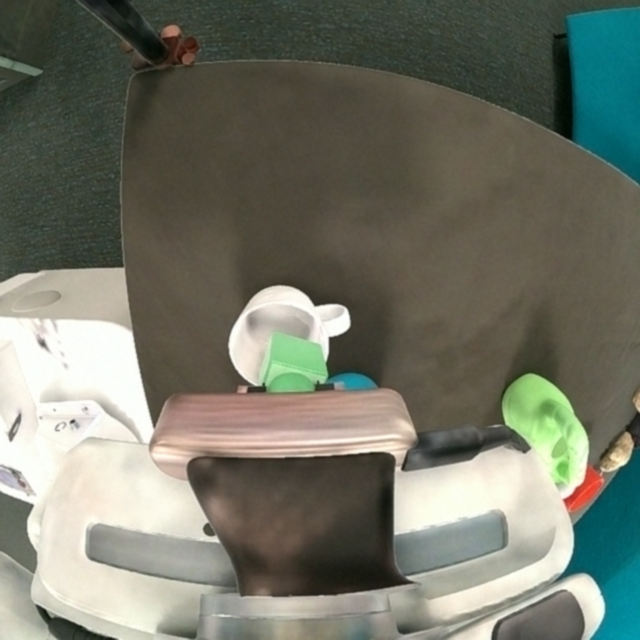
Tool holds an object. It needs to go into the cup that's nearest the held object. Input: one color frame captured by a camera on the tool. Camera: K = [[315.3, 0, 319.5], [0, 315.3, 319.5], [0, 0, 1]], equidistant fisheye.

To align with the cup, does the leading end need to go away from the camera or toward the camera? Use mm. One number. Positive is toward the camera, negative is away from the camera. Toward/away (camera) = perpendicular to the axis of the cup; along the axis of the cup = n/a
6.0
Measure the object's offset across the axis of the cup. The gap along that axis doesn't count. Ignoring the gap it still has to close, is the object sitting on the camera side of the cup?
No
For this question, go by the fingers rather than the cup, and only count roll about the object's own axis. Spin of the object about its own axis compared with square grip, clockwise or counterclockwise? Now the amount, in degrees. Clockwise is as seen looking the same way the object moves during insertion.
clockwise, 20 degrees
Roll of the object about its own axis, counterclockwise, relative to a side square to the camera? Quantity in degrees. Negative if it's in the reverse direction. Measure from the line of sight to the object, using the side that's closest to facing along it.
-19
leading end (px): (290, 358)
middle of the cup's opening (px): (279, 349)
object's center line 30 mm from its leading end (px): (291, 386)
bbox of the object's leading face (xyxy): [259, 330, 322, 384]
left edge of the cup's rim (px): (231, 348)
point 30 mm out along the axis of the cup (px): (278, 376)
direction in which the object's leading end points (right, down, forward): [-0.10, -0.40, 0.91]
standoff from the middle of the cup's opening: 0.8 mm
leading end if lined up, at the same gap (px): (279, 350)
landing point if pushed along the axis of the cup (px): (290, 358)
